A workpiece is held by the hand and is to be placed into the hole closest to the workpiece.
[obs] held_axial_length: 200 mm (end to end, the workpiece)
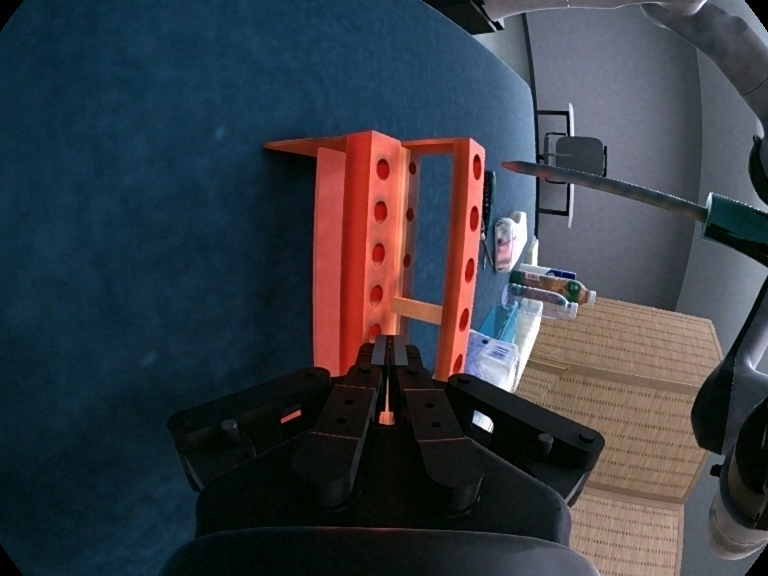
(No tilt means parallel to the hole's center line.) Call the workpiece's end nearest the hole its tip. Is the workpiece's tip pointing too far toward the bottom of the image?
No
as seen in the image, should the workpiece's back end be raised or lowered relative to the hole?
it should be raised.
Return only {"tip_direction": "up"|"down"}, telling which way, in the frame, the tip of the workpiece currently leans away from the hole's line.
{"tip_direction": "up"}
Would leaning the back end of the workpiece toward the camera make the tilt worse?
Yes
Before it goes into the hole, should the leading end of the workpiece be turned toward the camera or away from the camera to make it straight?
toward
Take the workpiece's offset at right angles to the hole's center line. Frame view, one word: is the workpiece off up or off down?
up
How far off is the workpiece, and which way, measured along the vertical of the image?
1.7 mm toward the top
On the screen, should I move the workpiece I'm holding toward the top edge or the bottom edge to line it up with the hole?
bottom
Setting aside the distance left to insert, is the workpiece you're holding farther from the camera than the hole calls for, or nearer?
Farther
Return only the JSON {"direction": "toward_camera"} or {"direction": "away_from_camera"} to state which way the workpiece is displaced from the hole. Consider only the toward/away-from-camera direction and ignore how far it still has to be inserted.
{"direction": "away_from_camera"}
